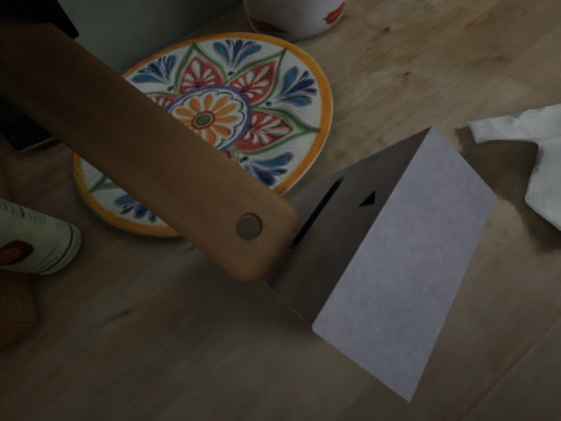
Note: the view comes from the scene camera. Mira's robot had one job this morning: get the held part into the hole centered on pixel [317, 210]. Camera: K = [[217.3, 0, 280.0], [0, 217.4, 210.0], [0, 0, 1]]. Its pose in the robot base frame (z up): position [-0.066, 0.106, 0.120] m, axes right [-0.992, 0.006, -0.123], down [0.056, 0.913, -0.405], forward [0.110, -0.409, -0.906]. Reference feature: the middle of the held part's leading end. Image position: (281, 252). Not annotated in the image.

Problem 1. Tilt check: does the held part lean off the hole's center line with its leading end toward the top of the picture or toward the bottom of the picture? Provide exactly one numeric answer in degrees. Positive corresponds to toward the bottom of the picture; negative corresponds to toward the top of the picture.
-1

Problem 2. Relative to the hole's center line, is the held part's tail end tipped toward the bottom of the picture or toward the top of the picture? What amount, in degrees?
Down, 1°

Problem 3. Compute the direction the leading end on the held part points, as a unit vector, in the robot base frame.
[-0.71, 0.52, -0.47]

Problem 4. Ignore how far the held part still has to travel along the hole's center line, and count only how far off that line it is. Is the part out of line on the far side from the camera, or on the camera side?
On the camera side, 5.9 mm.

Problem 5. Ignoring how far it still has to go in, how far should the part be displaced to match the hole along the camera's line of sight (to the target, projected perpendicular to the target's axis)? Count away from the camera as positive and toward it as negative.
+5.9 mm

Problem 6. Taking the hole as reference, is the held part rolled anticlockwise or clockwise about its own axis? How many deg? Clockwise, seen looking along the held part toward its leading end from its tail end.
Anticlockwise, 1°

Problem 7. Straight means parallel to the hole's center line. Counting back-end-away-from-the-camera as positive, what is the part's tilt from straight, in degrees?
3 degrees
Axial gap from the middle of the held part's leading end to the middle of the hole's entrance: 2.1 mm
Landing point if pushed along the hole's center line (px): (286, 256)
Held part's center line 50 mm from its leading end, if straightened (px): (156, 152)
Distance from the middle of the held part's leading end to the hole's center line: 20.4 mm
